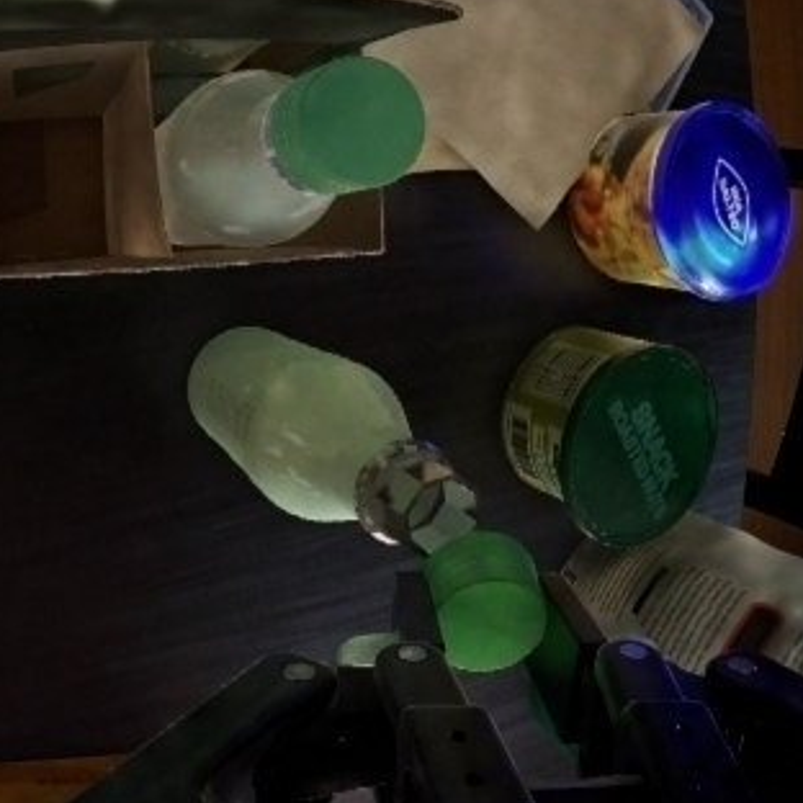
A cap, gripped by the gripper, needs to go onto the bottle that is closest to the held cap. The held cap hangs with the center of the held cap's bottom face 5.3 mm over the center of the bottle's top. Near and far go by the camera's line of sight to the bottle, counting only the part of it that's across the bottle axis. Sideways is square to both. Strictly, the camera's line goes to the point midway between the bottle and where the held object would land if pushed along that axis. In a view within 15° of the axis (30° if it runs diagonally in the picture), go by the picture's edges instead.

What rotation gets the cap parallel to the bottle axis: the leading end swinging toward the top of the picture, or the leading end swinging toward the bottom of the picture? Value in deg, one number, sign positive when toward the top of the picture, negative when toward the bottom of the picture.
-21.5
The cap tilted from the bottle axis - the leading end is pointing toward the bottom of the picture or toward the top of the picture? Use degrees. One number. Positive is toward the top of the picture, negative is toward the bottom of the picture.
21.5
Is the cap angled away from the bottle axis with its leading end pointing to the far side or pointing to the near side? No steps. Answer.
Far side
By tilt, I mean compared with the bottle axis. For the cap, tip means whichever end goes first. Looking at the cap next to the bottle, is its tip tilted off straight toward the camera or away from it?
Its tip is tilted off away from the camera.
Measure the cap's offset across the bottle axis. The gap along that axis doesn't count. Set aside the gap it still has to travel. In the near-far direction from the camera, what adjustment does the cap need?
Move it nearer the camera.
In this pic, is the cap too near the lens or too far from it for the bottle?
Too far
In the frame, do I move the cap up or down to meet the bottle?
up
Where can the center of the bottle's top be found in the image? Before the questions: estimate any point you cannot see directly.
(443,518)
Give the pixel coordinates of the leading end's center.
(475,576)
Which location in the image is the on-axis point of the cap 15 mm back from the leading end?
(486,618)
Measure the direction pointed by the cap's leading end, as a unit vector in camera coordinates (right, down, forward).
[-0.03, -0.53, 0.85]
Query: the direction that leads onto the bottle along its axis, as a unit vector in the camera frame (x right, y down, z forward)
[-0.39, -0.34, 0.86]
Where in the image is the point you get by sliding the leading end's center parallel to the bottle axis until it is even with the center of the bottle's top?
(463,567)
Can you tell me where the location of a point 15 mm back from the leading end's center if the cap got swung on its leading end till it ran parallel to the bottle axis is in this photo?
(512,604)
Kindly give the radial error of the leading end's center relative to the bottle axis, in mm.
14 mm
